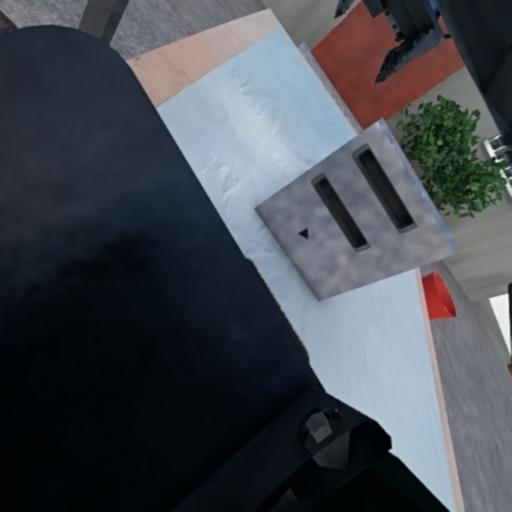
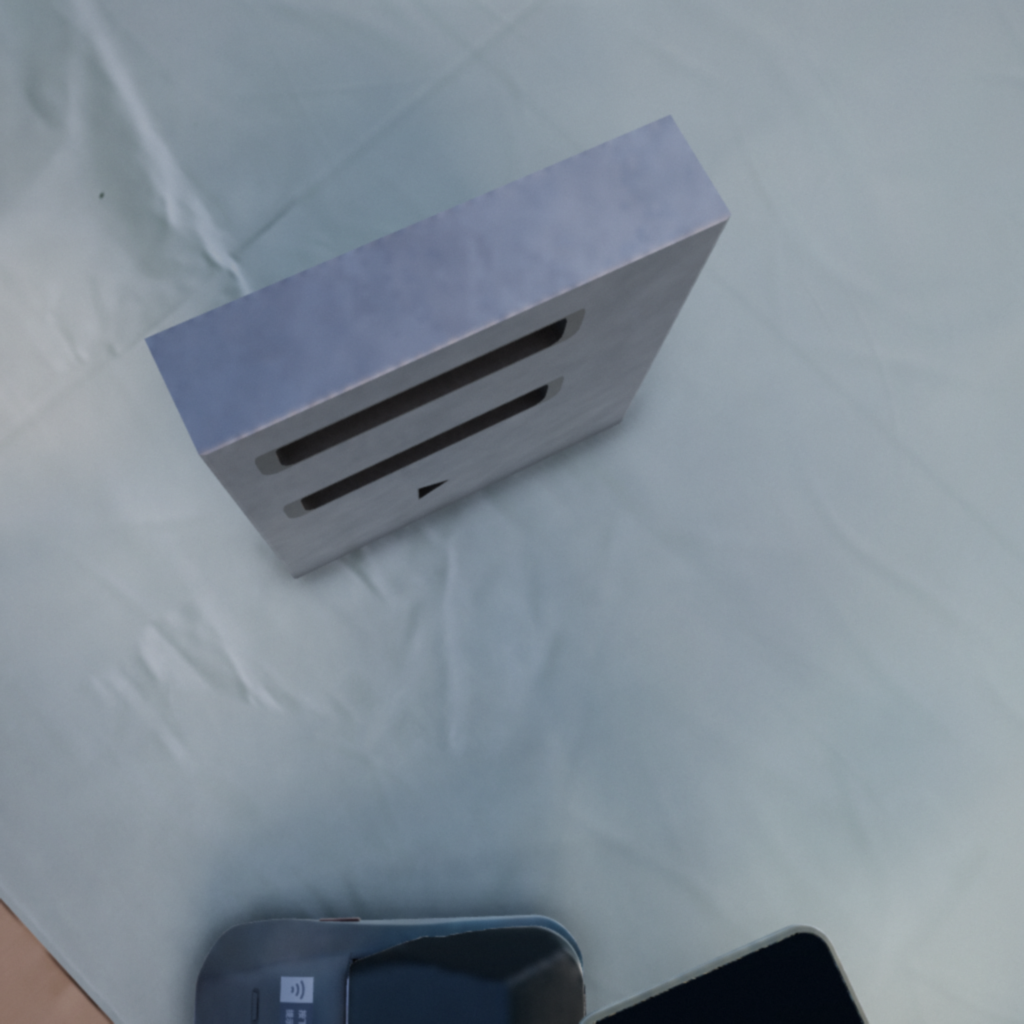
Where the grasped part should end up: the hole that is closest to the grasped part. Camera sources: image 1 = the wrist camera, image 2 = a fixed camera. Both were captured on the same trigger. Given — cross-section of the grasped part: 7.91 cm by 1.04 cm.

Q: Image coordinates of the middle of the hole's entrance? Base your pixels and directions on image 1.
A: (340, 214)

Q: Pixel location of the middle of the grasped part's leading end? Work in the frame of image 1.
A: (275, 308)

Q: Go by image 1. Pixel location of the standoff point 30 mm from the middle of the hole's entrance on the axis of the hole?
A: (333, 224)

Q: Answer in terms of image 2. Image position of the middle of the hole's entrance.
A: (427, 448)

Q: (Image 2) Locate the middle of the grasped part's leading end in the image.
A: (691, 968)

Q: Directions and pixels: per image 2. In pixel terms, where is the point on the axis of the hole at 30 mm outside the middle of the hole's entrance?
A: (470, 531)

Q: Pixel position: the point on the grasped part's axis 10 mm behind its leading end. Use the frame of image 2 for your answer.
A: (706, 1004)

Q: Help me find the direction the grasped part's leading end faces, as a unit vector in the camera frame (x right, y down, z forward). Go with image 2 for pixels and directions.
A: [-0.36, -0.86, 0.35]

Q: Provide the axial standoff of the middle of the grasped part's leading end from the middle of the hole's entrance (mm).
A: 170.6 mm

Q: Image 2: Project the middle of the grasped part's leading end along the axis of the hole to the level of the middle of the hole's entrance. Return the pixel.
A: (423, 450)

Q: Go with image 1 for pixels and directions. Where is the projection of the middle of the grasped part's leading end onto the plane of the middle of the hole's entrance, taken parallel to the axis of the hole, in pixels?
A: (338, 213)

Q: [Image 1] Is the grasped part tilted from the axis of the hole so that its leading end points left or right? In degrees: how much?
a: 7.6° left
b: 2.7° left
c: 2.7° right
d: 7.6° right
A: b

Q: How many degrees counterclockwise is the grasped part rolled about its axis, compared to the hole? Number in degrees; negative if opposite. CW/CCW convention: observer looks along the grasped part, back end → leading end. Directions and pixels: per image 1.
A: -0.5

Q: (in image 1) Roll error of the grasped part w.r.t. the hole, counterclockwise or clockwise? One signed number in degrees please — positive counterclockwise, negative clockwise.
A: -0.5

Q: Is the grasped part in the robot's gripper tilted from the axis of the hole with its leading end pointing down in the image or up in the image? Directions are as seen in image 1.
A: down

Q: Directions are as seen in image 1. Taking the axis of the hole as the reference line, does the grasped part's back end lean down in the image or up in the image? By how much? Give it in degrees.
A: up, 10.7°
